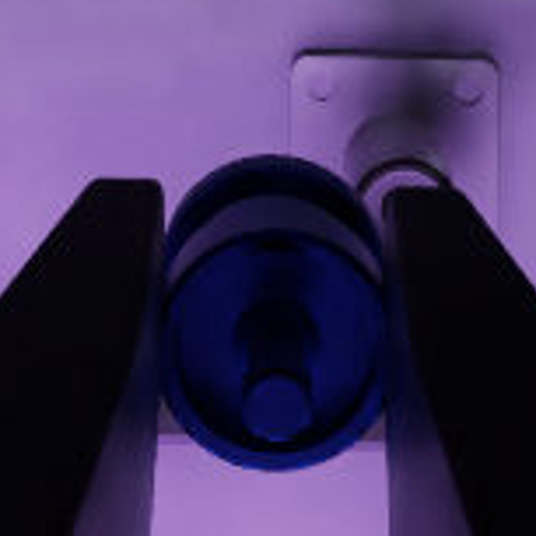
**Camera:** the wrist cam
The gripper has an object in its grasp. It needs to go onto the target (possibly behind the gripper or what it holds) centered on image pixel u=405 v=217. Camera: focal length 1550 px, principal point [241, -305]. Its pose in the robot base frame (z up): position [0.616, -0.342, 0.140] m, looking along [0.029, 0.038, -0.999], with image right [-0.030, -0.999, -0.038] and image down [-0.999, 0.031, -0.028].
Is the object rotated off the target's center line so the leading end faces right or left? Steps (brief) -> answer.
Leading end at [272, 262]
20 mm back along its center line: [277, 389]
If it were straight, that would be at [265, 391]
The difference has a component of 12.2 px right
At about 19.01 px/mm, that's 12.2 / 19.01 = 0.6 mm
Its rear end leans asin(0.6 / 20) = 2° that way, so its leading end points left
Answer: left

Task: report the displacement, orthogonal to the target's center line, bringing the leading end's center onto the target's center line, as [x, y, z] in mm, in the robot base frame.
[-1.7, -9.6, 0.0]

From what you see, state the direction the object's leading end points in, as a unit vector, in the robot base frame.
[0.00, 0.03, -1.00]

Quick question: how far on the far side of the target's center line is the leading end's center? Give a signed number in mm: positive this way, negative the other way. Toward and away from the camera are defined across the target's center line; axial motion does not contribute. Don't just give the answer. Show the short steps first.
Leading end at [272, 262], target at [405, 217]
Gap along the axis ≈ 14.5 mm
Pushed straight on, it lands at [276, 197]
Its miss has a component of 29.8 px to the near side
Scale that way ≈ 13.53 px/mm
Offset = 29.8 / 13.53 = 2.2 mm
Answer: -2.2

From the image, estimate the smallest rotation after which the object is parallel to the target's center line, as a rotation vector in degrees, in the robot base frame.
[-2, 0, 0]

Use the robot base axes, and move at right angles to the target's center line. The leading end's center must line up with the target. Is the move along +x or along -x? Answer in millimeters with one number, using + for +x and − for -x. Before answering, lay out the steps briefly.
Move right ≈ 9.5 mm, along [0.05, -1.00, 0.00]
Move to the far side ≈ 2.2 mm, along [-1.00, -0.05, 0.00]
x: 9.5 × 0.05 + 2.2 × -1.0 = -1.7 mm
Answer: -1.7

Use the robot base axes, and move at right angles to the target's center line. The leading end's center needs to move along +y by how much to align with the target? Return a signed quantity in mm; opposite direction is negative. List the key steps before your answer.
Move right ≈ 9.5 mm, along [0.05, -1.00, 0.00]
Move to the far side ≈ 2.2 mm, along [-1.00, -0.05, 0.00]
y: 9.5 × -1.0 + 2.2 × -0.05 = -9.6 mm
Answer: -9.6

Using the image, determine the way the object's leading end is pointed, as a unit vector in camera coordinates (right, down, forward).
[0.01, 0.03, 1.00]

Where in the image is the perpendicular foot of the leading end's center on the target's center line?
[420, 286]

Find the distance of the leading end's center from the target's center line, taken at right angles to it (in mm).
9.8
